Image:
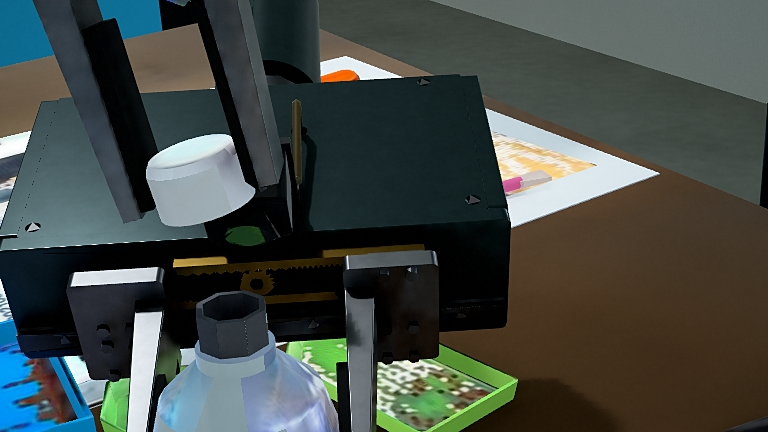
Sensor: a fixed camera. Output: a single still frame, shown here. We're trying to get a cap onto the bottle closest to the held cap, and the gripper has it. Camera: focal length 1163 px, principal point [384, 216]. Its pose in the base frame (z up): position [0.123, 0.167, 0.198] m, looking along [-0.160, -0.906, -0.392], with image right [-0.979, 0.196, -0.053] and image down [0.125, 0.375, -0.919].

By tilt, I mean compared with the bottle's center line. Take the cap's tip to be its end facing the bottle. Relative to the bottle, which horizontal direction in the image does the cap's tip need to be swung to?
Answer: Left

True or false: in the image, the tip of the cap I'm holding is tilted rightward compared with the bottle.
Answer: True

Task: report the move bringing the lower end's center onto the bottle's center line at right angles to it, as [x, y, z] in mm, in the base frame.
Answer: [-2.3, -1.2, 0.0]

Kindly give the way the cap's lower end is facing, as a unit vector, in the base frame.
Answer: [-0.20, 0.05, -0.98]

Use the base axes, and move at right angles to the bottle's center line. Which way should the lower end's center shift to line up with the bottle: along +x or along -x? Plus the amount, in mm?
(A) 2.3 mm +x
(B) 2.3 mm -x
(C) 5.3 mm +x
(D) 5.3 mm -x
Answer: B

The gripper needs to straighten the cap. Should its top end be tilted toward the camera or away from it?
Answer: toward

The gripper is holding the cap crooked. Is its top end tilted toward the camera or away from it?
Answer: away

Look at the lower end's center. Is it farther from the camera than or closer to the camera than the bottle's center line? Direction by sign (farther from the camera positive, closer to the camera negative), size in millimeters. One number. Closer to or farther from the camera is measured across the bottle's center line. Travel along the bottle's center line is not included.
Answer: -1.2

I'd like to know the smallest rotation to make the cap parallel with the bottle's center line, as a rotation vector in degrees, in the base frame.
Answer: [-3, -11, 0]

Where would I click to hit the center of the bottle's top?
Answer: [230, 306]

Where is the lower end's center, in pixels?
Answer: [208, 204]

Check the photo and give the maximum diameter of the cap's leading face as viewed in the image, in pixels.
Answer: 99 px

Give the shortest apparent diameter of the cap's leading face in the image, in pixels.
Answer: 31 px

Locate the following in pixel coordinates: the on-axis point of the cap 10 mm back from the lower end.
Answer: [194, 163]

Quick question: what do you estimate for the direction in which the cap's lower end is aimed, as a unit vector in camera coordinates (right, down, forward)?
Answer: [0.26, 0.89, 0.37]

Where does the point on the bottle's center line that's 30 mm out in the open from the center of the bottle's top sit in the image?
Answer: [216, 187]

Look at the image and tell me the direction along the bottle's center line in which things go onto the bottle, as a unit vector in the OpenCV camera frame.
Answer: [0.05, 0.92, 0.39]

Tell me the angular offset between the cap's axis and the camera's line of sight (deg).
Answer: 72°

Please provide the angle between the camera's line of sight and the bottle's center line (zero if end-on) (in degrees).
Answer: 63°

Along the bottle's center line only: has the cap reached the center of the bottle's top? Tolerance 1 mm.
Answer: no

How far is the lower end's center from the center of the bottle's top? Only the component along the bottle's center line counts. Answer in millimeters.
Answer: 26.7 mm

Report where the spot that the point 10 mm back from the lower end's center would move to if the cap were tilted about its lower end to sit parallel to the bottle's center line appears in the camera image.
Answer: [203, 162]

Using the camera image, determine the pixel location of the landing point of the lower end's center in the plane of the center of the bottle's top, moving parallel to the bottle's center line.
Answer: [221, 310]
